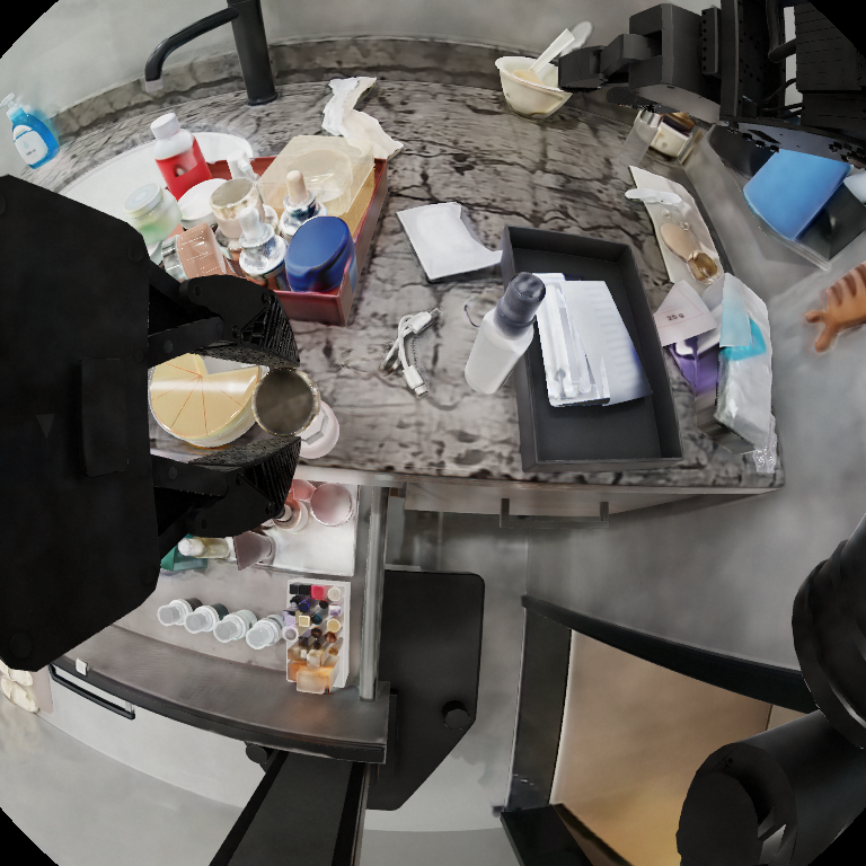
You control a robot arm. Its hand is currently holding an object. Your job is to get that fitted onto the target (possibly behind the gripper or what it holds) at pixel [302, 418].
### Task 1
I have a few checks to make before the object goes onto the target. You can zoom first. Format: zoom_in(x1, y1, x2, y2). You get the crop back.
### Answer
zoom_in(230, 340, 360, 470)
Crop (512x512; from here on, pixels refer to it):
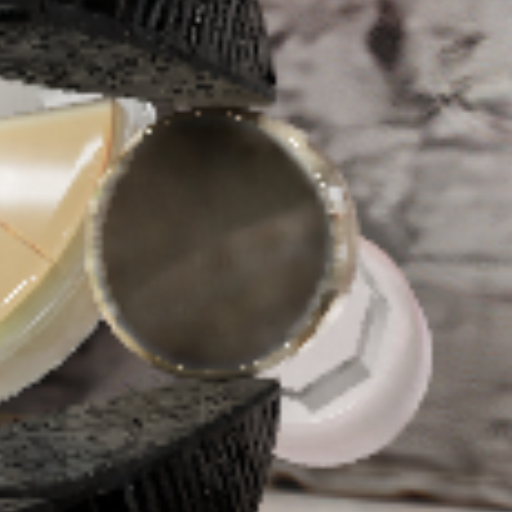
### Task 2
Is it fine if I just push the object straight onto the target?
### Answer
Not yet. Swing the object's upper end 2° left and 21° up in the image, pivoting on its bottom. Then push it straight on.
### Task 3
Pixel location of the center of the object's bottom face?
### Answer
(233, 242)
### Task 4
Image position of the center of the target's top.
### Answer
(287, 307)
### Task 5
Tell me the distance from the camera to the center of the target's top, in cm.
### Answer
23.2 cm
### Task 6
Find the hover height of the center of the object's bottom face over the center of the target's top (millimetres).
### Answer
30 mm
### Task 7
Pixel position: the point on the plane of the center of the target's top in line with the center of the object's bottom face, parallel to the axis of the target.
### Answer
(286, 314)
